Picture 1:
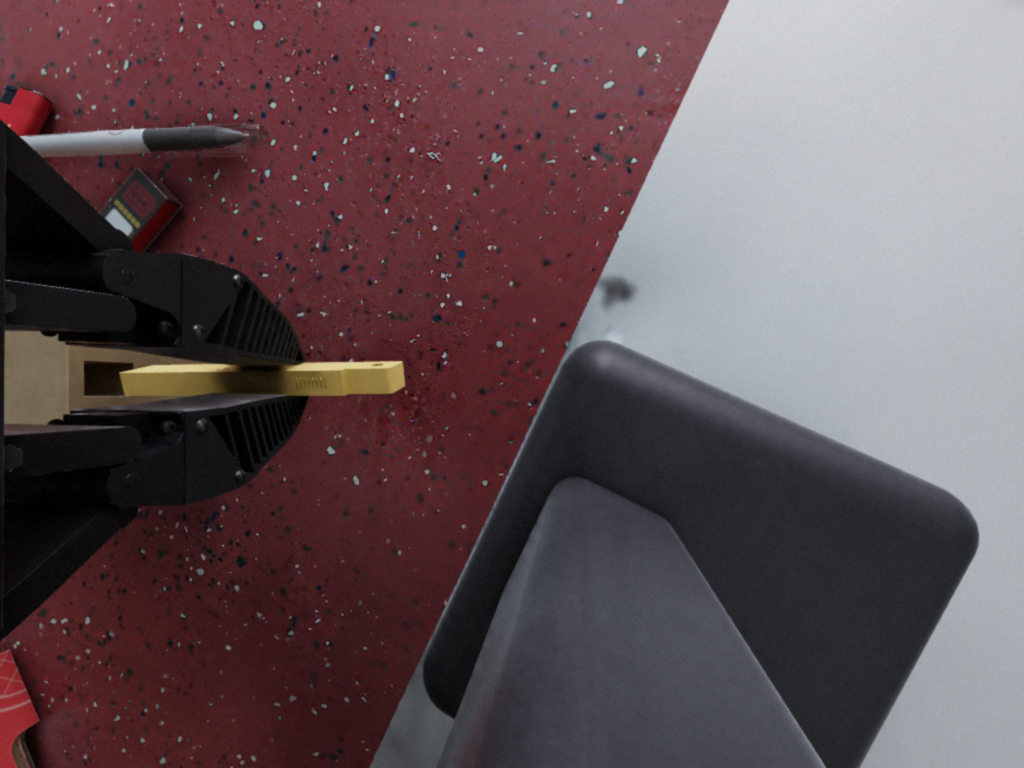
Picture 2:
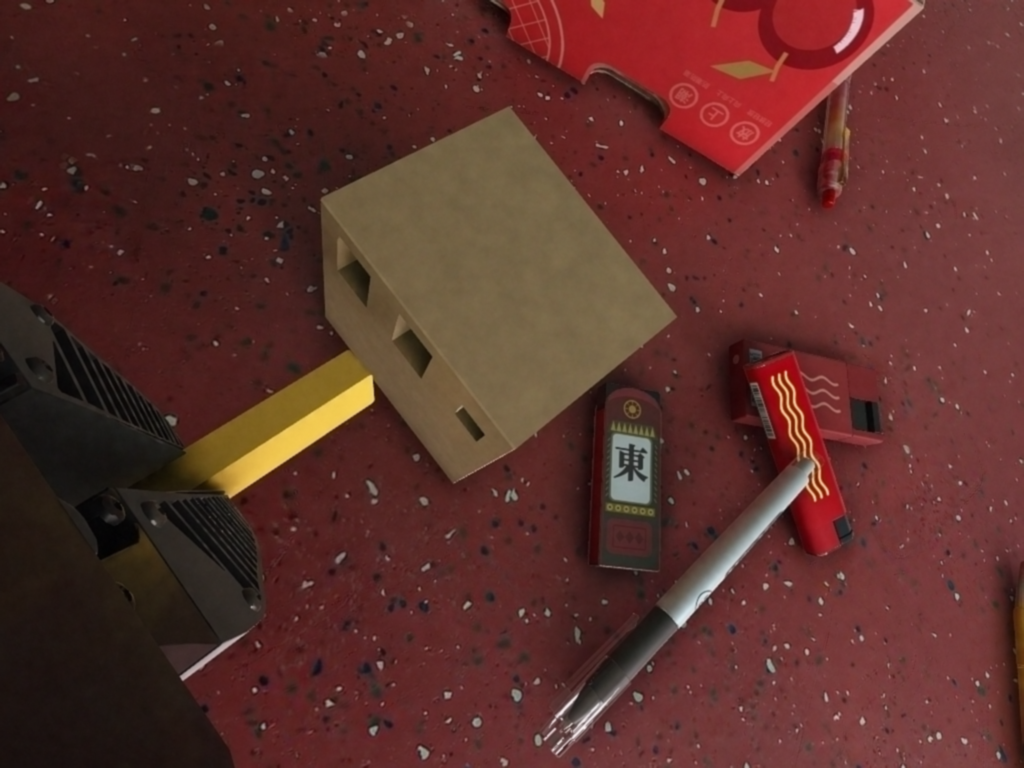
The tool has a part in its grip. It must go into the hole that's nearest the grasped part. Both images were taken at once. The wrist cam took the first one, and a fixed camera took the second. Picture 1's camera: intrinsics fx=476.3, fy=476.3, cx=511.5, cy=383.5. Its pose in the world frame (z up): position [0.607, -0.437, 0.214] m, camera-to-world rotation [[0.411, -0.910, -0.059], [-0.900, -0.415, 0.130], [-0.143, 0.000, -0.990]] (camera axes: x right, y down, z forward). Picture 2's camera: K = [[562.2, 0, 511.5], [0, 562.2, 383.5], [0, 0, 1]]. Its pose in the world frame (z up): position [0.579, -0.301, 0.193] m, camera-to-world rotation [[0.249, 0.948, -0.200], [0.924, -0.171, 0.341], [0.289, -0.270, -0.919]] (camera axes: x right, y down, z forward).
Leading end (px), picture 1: (139, 379)
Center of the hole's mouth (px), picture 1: (109, 379)
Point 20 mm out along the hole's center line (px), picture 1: (156, 379)
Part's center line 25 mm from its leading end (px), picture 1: (196, 379)
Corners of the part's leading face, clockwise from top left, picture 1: (117, 372), (153, 365), (158, 386), (123, 395)
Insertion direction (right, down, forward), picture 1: [-0.99, 0.00, 0.14]
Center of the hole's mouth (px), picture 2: (410, 348)
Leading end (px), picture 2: (362, 376)
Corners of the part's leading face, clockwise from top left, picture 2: (349, 348), (372, 373), (374, 401), (354, 378)
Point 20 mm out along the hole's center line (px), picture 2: (343, 391)
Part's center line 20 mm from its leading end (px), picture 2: (288, 423)
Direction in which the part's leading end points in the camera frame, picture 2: [0.72, -0.54, 0.44]
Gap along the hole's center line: 14 mm
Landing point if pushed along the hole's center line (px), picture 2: (410, 344)
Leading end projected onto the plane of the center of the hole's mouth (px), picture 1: (105, 380)
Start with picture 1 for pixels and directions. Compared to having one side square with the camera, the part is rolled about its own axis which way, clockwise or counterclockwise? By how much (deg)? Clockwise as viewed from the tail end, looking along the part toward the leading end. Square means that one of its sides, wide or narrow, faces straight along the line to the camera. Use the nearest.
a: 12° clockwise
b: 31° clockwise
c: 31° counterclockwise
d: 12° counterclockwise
d
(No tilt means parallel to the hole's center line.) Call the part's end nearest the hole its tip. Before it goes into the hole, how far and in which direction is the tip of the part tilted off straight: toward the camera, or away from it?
3° away from the camera
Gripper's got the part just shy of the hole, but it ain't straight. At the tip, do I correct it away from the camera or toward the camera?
Toward
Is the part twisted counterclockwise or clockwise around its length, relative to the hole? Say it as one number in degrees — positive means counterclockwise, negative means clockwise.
+13
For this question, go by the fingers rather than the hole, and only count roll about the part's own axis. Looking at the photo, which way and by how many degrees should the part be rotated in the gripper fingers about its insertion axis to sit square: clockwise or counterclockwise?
clockwise, 13°
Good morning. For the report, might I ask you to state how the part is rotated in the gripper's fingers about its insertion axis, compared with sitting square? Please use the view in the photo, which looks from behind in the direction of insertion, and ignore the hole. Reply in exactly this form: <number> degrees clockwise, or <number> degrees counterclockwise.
13 degrees counterclockwise
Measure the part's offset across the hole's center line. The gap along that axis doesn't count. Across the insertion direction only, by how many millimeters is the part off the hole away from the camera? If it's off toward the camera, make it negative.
-2 mm
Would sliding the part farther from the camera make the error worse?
No
